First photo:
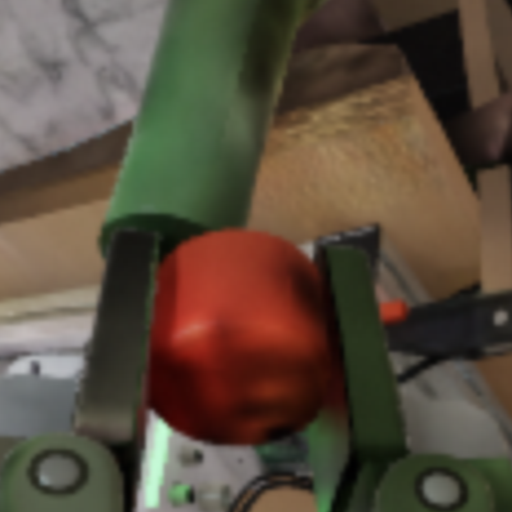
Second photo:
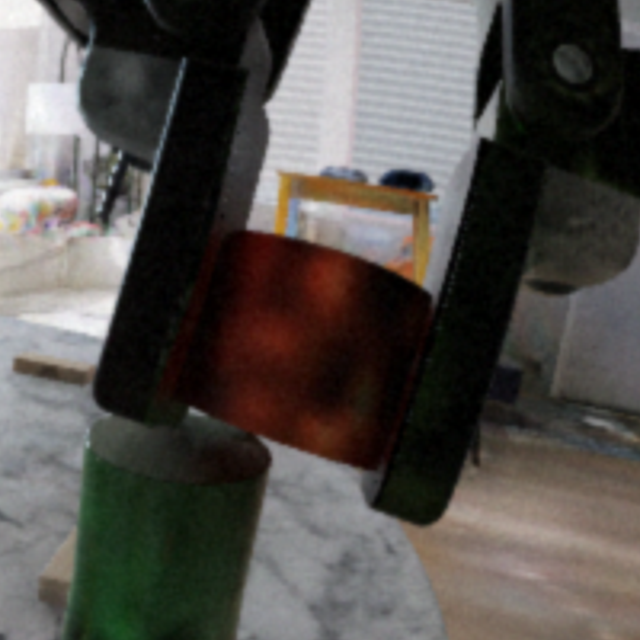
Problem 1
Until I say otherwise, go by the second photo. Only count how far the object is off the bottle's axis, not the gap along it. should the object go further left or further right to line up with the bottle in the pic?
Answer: further left
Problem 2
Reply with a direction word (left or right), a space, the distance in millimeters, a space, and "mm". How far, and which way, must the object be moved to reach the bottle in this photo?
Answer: left 10.8 mm
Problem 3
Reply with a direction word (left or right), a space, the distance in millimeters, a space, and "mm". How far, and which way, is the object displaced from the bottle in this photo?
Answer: right 10.8 mm
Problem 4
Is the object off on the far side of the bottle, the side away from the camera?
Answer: No
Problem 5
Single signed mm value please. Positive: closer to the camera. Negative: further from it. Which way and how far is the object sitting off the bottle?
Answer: 2.2
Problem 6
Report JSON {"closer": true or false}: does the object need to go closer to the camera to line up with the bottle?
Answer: {"closer": false}
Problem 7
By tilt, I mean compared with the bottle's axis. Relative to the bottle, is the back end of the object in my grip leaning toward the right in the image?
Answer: Yes
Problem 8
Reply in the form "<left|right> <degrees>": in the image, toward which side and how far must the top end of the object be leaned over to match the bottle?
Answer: left 10.2
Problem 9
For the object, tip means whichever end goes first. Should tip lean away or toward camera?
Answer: away
